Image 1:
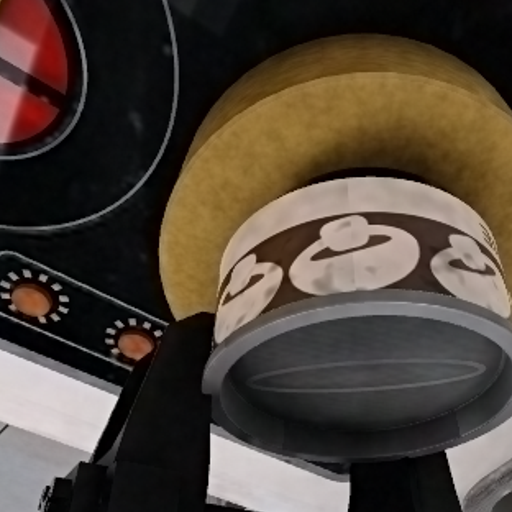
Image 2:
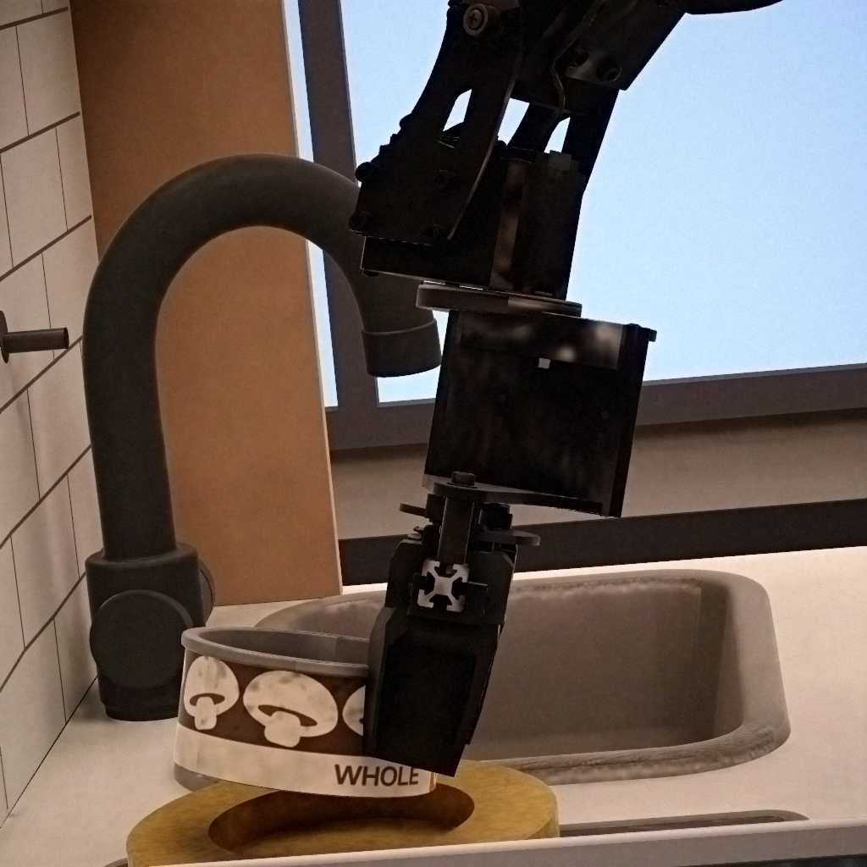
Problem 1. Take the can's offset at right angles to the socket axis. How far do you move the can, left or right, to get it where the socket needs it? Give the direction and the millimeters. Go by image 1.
1.0 mm right
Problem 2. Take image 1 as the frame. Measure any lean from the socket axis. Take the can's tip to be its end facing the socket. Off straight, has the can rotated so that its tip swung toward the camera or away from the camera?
Toward the camera
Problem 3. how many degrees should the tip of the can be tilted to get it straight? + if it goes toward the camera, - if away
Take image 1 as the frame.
-14°
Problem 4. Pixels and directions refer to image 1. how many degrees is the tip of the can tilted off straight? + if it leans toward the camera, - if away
+14°
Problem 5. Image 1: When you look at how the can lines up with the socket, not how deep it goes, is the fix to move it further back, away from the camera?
Yes
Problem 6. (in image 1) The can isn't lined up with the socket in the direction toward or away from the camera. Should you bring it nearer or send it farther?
Farther
